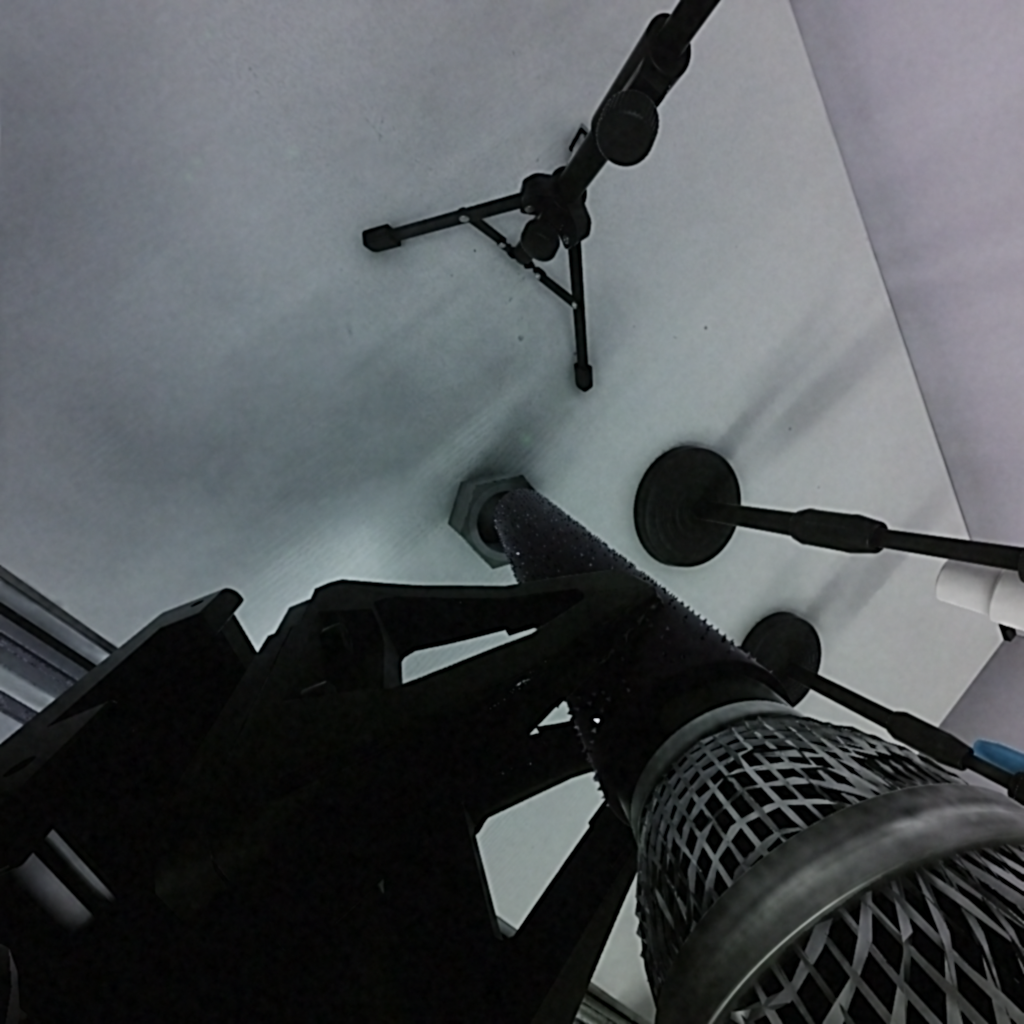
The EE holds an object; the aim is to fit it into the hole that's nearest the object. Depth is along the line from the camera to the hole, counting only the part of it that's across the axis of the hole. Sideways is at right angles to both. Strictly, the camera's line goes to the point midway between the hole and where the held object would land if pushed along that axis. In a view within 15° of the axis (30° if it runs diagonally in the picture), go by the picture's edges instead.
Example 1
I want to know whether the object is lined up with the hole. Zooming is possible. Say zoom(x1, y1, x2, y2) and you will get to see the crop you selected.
zoom(420, 390, 640, 610)
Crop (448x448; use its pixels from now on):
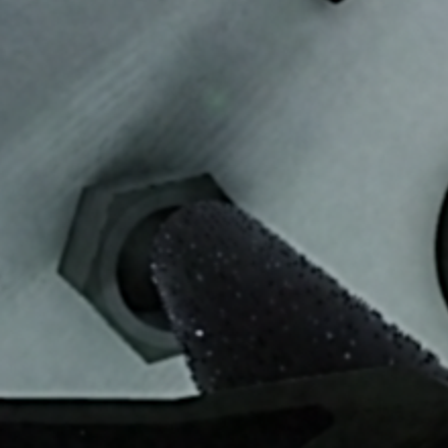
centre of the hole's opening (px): (178, 269)
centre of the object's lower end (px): (207, 255)
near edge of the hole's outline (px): (121, 244)
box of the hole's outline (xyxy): [116, 205, 237, 332]
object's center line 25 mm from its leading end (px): (224, 277)
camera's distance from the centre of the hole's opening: 26.2 cm
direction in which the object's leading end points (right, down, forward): [-0.16, -0.24, 0.96]
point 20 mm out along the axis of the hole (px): (199, 279)
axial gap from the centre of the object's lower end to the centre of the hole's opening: 0.0158 m
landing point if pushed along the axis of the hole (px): (190, 248)
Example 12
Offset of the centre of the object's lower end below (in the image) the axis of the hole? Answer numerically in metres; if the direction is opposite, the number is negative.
-0.0076
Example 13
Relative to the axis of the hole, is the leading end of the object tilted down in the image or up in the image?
up
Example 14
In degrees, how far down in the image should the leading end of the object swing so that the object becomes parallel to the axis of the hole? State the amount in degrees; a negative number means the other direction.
9.5
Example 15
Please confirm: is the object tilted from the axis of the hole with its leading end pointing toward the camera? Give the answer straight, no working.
no
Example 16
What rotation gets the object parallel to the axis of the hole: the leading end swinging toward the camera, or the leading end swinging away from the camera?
toward
